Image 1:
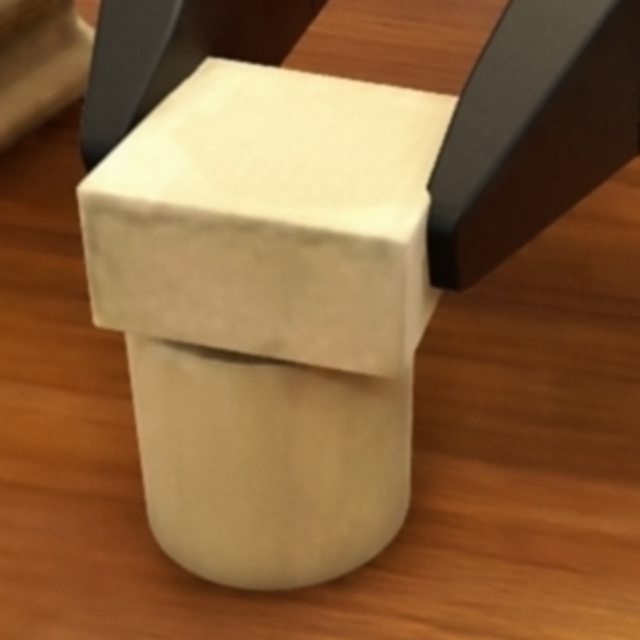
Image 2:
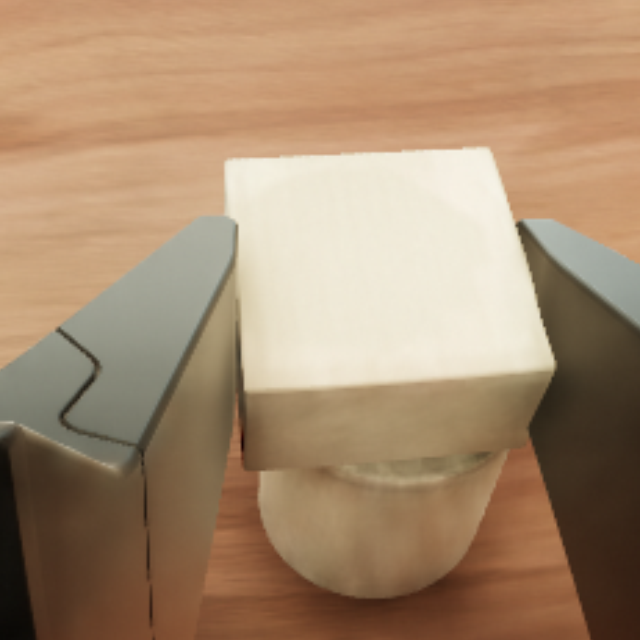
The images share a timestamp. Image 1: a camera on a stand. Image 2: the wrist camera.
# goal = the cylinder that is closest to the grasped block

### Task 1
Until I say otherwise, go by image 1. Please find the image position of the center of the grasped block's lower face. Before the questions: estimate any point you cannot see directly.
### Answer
(298, 273)
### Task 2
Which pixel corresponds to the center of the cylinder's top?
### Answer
(270, 277)
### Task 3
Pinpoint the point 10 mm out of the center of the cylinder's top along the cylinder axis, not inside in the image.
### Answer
(265, 191)
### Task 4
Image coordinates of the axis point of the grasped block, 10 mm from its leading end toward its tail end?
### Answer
(296, 184)
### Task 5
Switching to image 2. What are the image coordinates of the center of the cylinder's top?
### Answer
(398, 365)
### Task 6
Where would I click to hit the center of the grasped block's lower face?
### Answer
(368, 346)
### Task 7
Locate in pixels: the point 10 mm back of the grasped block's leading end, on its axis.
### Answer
(377, 287)
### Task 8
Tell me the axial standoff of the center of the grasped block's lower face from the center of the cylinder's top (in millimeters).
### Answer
2.1 mm
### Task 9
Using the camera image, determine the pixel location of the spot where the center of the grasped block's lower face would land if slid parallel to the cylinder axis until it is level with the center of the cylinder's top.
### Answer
(366, 357)
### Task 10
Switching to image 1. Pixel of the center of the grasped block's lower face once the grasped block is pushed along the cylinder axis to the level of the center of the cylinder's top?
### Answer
(299, 290)
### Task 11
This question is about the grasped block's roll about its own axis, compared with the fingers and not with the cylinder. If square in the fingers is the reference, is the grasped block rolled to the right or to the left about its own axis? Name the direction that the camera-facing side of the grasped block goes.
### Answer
right
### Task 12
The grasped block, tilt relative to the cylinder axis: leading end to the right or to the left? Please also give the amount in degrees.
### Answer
left, 1°
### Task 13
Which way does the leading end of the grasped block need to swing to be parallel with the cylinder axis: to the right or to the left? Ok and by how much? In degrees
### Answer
right, 1°
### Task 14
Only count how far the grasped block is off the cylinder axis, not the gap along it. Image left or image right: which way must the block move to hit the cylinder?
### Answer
Image left
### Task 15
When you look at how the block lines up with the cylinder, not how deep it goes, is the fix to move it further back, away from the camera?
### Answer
Yes
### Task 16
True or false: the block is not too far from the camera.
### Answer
True
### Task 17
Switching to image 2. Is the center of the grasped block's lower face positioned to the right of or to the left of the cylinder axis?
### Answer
left
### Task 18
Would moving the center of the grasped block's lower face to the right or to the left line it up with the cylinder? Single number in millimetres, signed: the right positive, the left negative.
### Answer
3.7
